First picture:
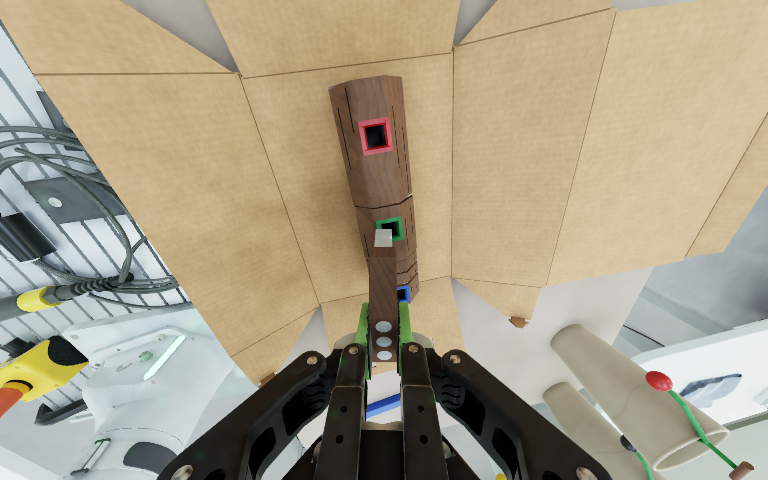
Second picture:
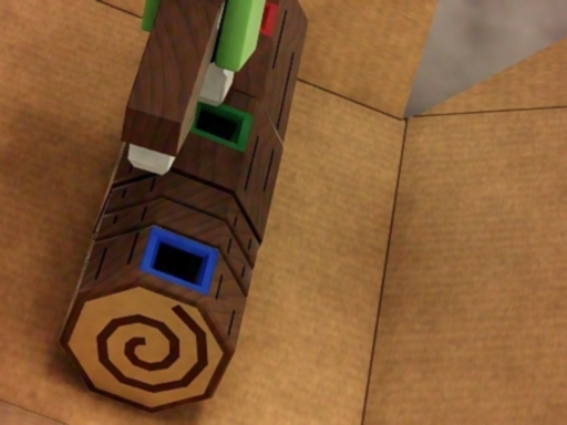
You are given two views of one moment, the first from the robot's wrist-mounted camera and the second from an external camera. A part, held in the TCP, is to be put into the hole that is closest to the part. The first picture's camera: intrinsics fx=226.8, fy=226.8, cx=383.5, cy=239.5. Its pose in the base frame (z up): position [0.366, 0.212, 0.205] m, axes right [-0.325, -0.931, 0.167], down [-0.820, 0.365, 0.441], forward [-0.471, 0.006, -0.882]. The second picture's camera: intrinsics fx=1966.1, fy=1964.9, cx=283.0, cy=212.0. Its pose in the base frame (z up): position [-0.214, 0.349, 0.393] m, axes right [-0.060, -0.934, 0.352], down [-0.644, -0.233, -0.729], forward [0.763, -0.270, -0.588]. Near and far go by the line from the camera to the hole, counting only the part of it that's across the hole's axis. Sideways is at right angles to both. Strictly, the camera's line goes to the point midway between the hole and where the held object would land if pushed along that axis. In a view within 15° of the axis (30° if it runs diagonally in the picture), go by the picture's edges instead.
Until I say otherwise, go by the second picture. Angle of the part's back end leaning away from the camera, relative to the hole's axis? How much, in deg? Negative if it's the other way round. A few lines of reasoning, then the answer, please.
Leading end at (207, 96)
10 mm back along its center line: (212, 70)
If it were straight, that would be at (218, 71)
The difference has a component of 0.7 px nearer to the camera
At about 1.74 px/mm, that's 0.7 / 1.74 = 0.4 mm
Its back end leans asin(0.4 / 10) = 2° that way, so its leading end points further from the camera
=> -2
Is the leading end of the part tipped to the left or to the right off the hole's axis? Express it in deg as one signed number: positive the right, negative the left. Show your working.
Leading end at (207, 96)
10 mm back along its center line: (212, 70)
If it were straight, that would be at (218, 71)
The difference has a component of 5.7 px to the left
At about 3.2 px/mm, that's 5.7 / 3.2 = 1.8 mm
Its back end leans asin(1.8 / 10) = 10° that way, so its leading end points to the right
=> 10
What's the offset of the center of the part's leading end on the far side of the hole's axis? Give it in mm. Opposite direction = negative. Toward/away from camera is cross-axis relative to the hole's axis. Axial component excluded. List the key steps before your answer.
The second picture: leading end at (207, 96), hole at (218, 122)
The first picture: leading end at (383, 233), hole at (390, 230)
Let g be the gap along the axis, d the offset away from the second picture's camera, and s the offset to the right in the second picture
s ≈ -6.5 mm
In the second picture it looks 6.2 mm out along the axis: 0.83 g + 0.56 d = 6.2
In the first picture it looks 0.3 mm out along the axis: 0.45 g - 0.84 d + 0.31 s = 0.3
Solving: g = 6.9 mm, d = 0.9 mm
=> 0.9
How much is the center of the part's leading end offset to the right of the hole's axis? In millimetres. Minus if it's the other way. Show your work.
Leading end at (207, 96), hole at (218, 122)
Gap along the axis ≈ 6.9 mm
Pushed straight in, it lands at (200, 112)
Its miss has a component of 20.3 px to the left
Scale that way ≈ 3.14 px/mm
Offset = 20.3 / 3.14 = 6.5 mm
=> -6.5
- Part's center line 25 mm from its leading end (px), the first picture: (383, 251)
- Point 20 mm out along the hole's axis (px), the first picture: (395, 241)
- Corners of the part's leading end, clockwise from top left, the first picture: (377, 228), (390, 228), (390, 239), (377, 239)
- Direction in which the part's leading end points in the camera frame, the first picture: [0.01, -0.49, 0.87]
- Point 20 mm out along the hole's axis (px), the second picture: (239, 74)
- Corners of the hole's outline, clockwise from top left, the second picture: (201, 102), (242, 118), (235, 142), (194, 126)
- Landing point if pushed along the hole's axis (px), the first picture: (382, 230)
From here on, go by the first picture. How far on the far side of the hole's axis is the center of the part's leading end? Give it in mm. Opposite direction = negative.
-2.9
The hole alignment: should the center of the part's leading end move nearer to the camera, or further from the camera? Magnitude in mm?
Further, 2.9 mm
